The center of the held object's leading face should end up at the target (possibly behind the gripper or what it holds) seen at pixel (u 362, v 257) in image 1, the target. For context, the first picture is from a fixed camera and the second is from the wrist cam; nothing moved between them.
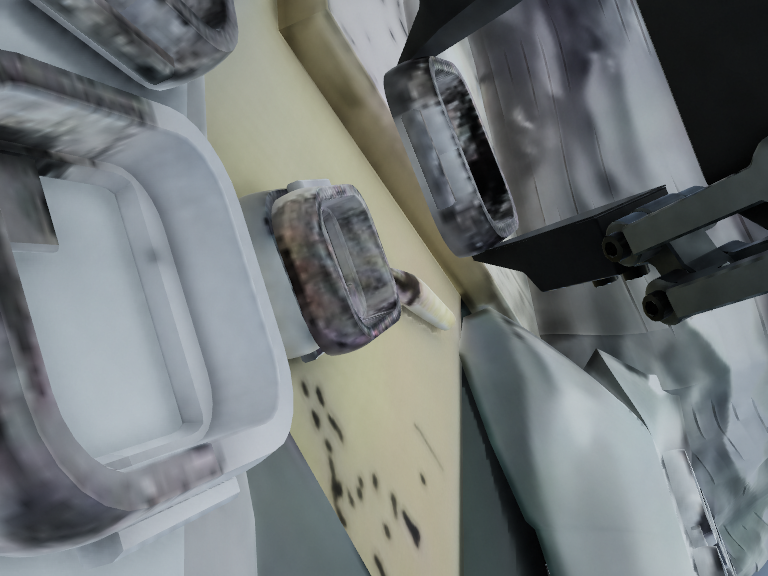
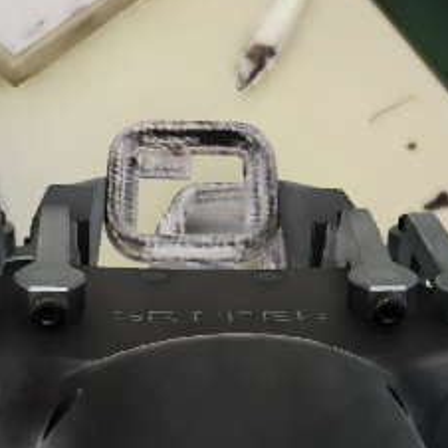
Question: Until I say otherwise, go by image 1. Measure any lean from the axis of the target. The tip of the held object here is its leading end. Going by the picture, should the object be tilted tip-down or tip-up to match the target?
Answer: tip-up
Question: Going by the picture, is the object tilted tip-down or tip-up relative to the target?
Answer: tip-down
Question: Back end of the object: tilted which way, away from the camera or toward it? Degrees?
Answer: Toward the camera, 4°
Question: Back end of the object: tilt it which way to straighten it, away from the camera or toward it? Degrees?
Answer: Away from the camera, 4°
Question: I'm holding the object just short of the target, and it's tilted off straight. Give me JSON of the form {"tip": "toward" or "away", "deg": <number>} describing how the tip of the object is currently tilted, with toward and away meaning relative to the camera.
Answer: {"tip": "away", "deg": 4}
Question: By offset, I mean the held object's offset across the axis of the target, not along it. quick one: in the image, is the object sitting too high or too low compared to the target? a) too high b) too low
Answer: a
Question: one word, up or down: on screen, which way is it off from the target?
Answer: up
